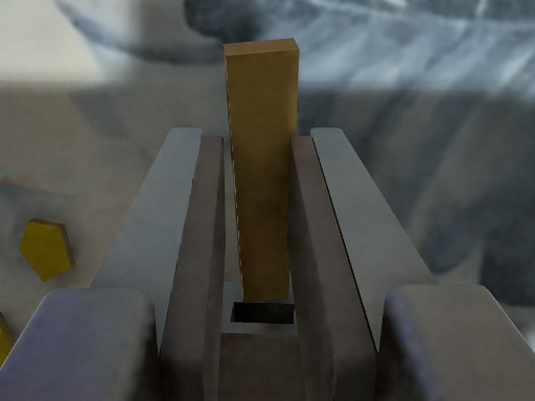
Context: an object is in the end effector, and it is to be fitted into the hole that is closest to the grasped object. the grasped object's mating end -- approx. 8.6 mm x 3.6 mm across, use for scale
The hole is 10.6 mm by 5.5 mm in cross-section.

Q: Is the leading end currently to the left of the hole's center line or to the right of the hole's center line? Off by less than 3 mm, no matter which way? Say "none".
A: none
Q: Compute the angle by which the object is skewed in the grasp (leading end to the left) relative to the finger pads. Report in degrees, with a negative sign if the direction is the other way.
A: -1
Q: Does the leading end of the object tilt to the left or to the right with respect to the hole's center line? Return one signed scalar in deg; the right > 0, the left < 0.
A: 0
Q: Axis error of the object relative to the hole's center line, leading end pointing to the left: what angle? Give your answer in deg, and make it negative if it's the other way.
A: 0
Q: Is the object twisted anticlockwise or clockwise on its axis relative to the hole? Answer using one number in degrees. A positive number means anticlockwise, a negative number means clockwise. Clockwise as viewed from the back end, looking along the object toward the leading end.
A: 14
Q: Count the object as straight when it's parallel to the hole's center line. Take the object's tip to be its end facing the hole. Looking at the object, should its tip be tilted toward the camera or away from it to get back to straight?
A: toward
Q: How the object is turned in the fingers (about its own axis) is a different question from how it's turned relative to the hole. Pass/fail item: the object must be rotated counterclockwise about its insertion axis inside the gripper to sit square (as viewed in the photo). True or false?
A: False
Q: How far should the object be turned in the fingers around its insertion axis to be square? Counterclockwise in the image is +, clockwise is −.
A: -8°
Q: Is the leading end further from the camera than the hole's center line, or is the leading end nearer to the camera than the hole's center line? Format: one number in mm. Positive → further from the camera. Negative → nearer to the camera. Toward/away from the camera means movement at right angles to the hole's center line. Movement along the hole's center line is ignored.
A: 4.4
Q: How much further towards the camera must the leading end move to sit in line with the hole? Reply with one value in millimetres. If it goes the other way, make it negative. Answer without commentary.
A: 4.4
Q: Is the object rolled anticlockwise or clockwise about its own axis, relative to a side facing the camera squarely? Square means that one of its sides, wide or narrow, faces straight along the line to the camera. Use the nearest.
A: anticlockwise
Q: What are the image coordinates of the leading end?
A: (264, 294)
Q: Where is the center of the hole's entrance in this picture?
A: (262, 312)
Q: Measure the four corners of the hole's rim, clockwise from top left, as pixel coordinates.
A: (233, 301), (294, 303), (293, 324), (229, 322)
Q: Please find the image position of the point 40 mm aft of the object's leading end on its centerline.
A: (262, 89)
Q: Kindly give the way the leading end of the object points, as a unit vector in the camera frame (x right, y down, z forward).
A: [0.01, 0.78, 0.62]
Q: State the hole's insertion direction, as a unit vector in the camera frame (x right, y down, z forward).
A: [0.02, 0.89, 0.46]
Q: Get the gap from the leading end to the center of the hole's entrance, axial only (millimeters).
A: 0.6 mm
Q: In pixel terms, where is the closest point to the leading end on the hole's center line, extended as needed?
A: (262, 309)
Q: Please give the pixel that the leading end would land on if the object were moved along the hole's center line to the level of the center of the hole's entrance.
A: (264, 297)
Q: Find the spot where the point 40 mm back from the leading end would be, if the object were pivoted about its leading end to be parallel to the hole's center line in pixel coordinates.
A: (259, 69)
